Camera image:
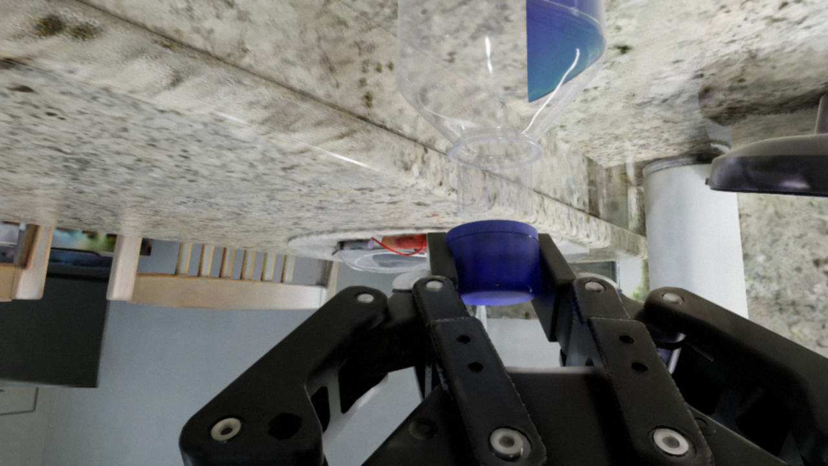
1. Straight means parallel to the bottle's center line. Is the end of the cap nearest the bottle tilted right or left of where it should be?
left
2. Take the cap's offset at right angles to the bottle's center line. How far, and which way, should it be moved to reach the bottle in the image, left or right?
1.4 mm right
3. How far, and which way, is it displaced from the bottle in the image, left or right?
1.4 mm left
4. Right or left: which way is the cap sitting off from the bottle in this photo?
left
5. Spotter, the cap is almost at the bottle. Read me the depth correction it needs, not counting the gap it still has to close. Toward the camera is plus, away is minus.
+4.6 mm
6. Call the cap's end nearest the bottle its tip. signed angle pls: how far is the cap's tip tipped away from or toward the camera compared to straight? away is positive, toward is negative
+9°
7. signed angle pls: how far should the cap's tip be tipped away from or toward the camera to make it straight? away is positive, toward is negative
-9°
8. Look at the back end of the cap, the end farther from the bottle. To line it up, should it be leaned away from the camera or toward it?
Away
